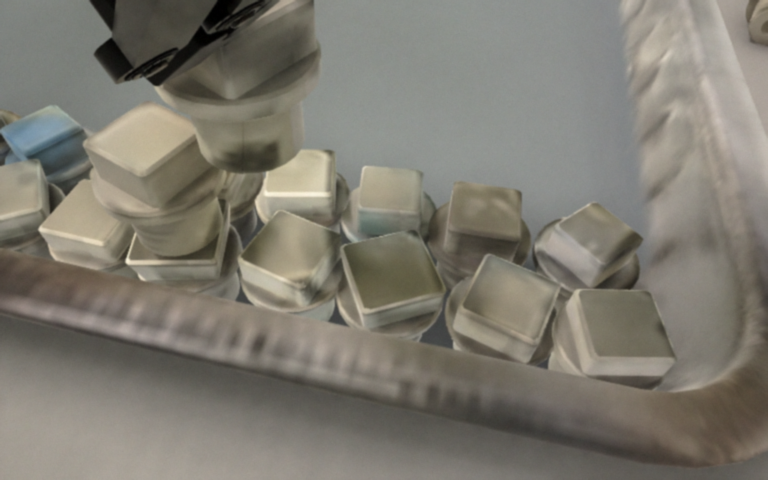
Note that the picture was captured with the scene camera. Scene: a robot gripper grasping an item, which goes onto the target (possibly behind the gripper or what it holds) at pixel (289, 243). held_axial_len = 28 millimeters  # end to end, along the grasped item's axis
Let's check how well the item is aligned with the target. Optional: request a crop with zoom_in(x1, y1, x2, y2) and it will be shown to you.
zoom_in(60, 0, 510, 450)
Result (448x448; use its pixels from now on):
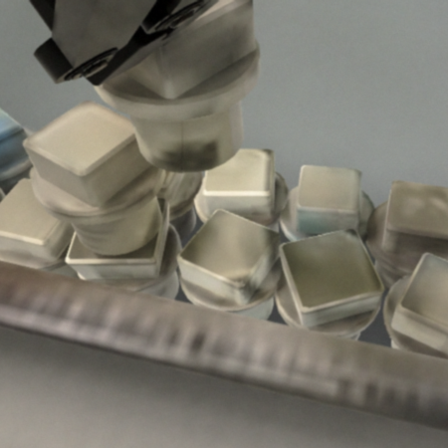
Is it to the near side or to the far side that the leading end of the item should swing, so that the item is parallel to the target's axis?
Near side
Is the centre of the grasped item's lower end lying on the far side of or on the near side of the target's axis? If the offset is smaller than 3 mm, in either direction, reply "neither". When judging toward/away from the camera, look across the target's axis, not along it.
neither
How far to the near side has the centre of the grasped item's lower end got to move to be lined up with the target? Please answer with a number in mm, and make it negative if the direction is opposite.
-0.4
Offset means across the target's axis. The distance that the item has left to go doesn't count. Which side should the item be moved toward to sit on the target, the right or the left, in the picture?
right
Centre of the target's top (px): (228, 242)
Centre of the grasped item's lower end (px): (192, 140)
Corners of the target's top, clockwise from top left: (217, 204), (281, 230), (241, 284), (174, 255)
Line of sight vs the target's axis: 40°
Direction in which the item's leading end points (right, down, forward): [-0.05, 0.62, 0.78]
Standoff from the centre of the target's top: 31.9 mm
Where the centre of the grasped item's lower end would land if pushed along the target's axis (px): (212, 246)
